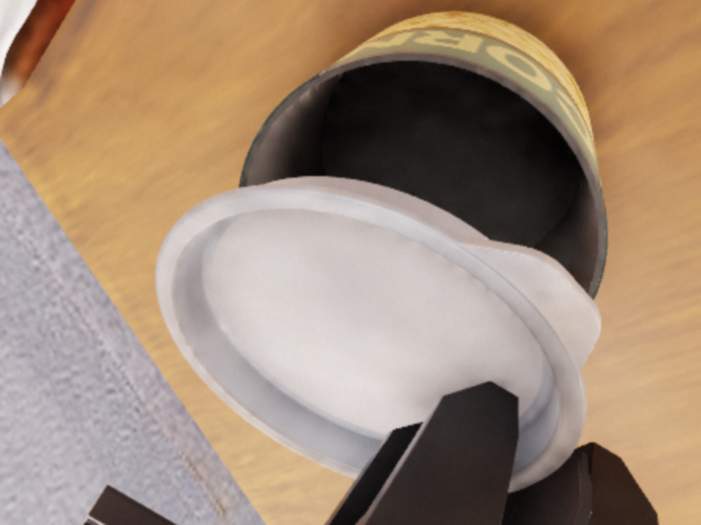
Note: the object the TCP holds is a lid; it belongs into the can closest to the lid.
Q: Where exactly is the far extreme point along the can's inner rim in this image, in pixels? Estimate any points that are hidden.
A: (349,369)

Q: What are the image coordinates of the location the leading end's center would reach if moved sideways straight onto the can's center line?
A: (387,286)

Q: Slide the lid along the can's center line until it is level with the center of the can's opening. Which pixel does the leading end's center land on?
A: (390,276)

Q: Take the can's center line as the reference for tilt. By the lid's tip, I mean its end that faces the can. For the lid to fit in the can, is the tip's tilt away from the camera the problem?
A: No

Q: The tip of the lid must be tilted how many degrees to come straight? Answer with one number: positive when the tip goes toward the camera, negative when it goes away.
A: -19°

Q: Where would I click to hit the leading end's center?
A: (368,326)

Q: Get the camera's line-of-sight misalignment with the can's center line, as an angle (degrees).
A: 26

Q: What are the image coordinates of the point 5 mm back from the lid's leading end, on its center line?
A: (357,350)

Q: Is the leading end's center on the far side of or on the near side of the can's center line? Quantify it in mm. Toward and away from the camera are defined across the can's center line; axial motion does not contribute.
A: 8.2 mm to the far side

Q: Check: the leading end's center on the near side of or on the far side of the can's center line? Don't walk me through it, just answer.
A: far side

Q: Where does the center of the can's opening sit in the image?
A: (408,239)

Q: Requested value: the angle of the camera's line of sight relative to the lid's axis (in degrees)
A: 53

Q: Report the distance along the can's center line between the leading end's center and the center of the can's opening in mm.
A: 17.6 mm

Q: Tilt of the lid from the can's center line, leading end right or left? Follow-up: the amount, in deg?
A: 0°

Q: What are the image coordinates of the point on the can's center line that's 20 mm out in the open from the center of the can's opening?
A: (384,293)
